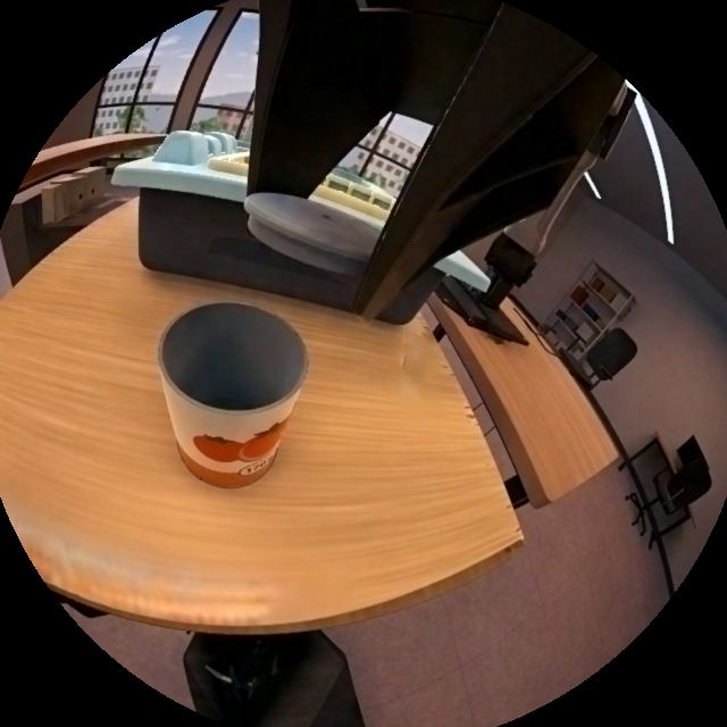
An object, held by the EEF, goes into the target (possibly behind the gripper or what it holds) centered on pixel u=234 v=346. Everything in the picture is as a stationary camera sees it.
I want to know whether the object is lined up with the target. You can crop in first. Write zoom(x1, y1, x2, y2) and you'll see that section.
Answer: zoom(80, 100, 460, 480)
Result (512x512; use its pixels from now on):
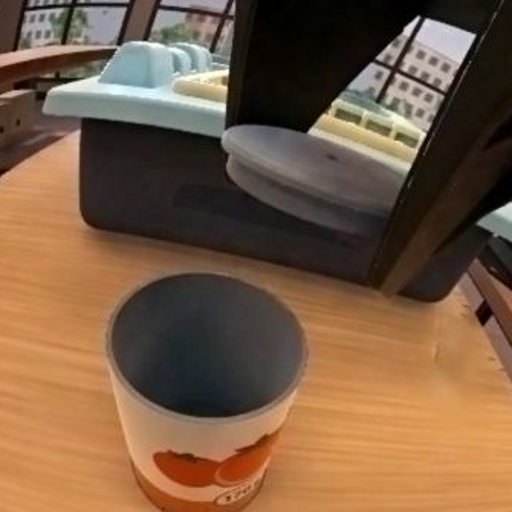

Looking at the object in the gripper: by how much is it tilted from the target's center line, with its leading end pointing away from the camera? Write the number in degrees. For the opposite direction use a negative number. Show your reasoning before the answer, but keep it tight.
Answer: If it were straight, the object would be seen about 72° from end-on
It's seen about 74° from end-on
Its top leans 74 - 72 = 2° farther from the camera, so its leading end points closer to the camera
=> -2

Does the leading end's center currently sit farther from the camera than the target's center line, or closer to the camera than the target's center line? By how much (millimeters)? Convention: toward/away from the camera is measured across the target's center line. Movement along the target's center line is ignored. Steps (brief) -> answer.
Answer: Leading end at (320, 188), target at (208, 332)
Gap along the axis ≈ 29.2 mm
Pushed straight in, it lands at (282, 292)
Its miss has a component of 55.4 px farther from the camera
Scale that way ≈ 2.78 px/mm
Offset = 55.4 / 2.78 = 19.9 mm
=> 19.9 mm farther

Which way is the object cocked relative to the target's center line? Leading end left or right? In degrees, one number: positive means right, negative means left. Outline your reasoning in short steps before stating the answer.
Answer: Leading end at (320, 188)
10 mm back along its center line: (338, 147)
If it were straight, that would be at (338, 147)
The difference has a component of 0.3 px right
At about 4.84 px/mm, that's 0.3 / 4.84 = 0.1 mm
Its top leans asin(0.1 / 10) = 1° that way, so its leading end points left
=> -1

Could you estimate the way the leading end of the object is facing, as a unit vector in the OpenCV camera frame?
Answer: [-0.42, 0.69, 0.59]

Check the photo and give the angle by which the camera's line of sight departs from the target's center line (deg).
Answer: 46
